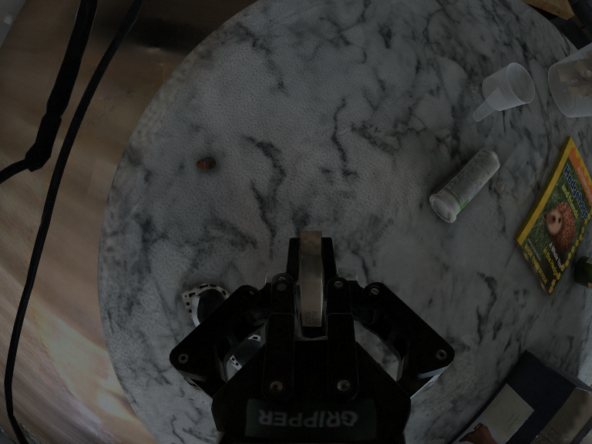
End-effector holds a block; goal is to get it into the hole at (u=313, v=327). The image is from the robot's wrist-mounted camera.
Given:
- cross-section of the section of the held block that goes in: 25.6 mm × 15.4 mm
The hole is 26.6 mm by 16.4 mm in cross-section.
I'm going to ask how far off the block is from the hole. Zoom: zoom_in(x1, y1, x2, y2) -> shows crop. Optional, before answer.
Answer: zoom_in(240, 210, 390, 360)
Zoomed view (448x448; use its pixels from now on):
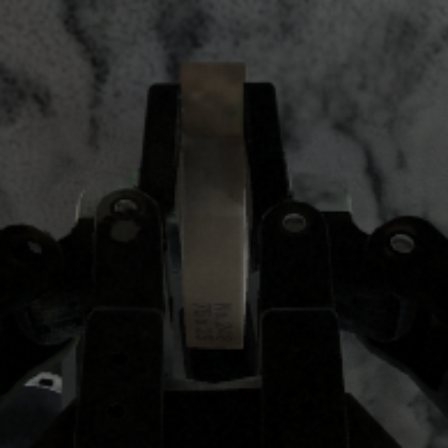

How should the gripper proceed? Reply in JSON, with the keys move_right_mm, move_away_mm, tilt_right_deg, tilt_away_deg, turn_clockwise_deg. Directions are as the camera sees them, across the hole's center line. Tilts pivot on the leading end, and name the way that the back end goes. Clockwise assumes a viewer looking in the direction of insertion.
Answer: {"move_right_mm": -0.1, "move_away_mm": -10.7, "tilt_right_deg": 0, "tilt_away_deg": -1, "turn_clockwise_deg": -10}

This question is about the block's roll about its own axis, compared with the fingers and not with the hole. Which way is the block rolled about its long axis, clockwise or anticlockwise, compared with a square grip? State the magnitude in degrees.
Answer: 4 degrees clockwise

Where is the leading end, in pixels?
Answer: [217, 312]

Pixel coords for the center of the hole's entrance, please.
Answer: [220, 351]

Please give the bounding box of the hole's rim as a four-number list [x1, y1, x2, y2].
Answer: [185, 308, 258, 397]

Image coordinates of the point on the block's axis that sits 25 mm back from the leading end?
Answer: [212, 253]

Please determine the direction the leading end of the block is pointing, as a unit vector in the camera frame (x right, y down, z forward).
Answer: [0.09, 0.82, 0.56]

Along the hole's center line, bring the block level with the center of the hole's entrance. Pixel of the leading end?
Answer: [218, 319]

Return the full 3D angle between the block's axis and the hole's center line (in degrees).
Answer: 1
